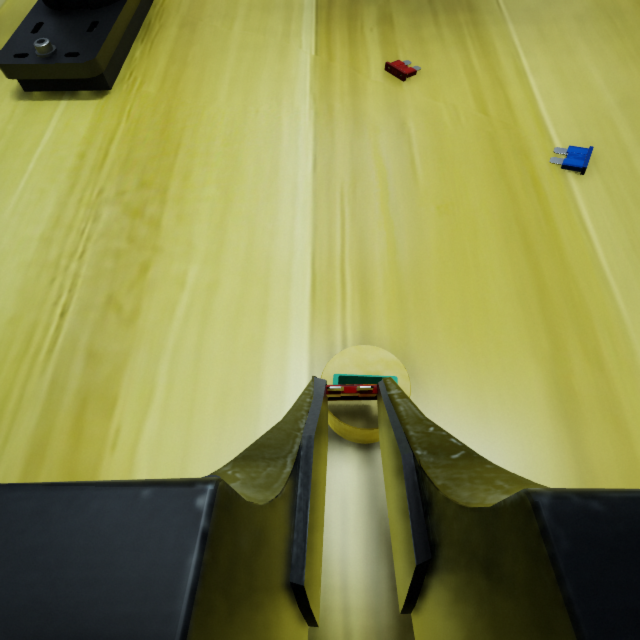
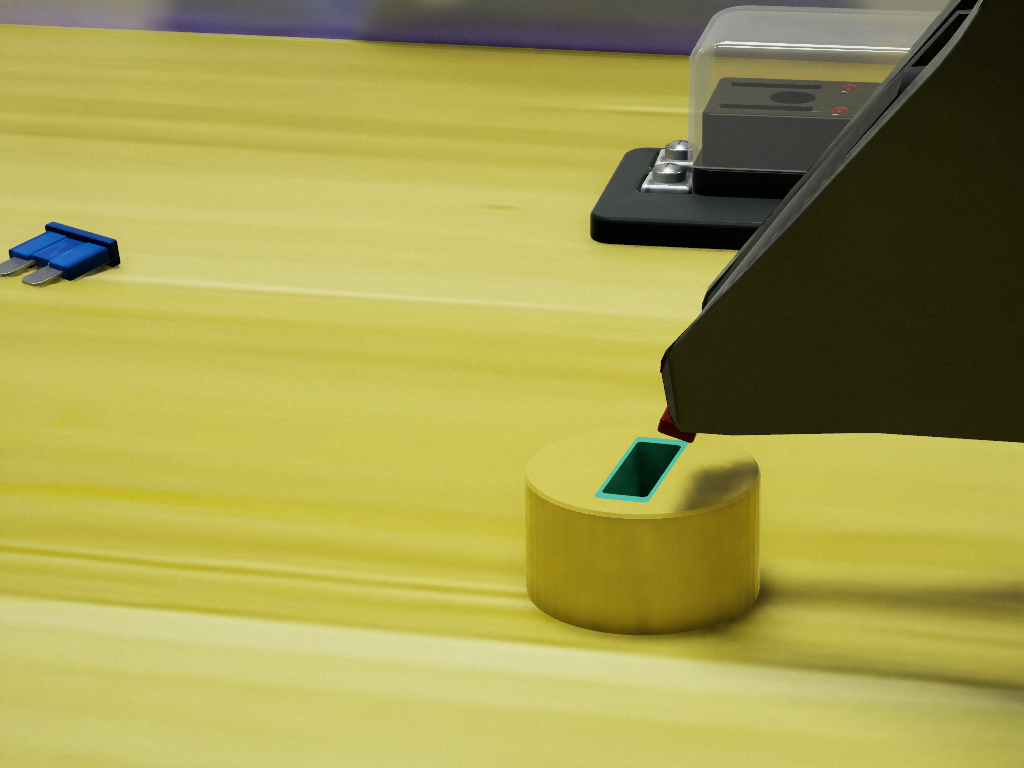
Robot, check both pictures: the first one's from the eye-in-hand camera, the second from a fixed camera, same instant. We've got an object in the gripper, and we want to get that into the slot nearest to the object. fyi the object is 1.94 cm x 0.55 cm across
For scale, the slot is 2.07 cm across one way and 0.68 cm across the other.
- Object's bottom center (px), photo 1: (349, 392)
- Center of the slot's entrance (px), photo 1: (365, 384)
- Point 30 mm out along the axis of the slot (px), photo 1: (368, 348)
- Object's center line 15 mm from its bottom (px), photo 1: (350, 388)
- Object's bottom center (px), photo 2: (686, 413)
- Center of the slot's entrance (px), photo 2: (642, 468)
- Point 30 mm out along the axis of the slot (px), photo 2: (641, 275)
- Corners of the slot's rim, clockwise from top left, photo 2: (638, 441), (682, 445), (646, 497), (600, 492)
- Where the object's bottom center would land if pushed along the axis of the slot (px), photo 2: (686, 489)
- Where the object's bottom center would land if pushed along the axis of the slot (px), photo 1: (349, 404)
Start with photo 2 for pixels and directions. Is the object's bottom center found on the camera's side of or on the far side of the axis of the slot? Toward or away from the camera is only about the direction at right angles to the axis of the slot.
Camera's side
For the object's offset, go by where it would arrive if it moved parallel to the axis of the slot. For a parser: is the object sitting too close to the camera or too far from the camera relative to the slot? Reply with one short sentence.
It is too close to the camera.
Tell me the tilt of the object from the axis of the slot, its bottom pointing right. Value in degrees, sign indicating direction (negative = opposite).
-16
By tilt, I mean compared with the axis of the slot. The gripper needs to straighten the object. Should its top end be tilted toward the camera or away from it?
away
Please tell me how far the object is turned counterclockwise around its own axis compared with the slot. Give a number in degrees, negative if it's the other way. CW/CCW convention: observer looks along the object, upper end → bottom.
+4
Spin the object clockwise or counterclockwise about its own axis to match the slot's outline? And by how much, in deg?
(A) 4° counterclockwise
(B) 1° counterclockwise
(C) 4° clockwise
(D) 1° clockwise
C
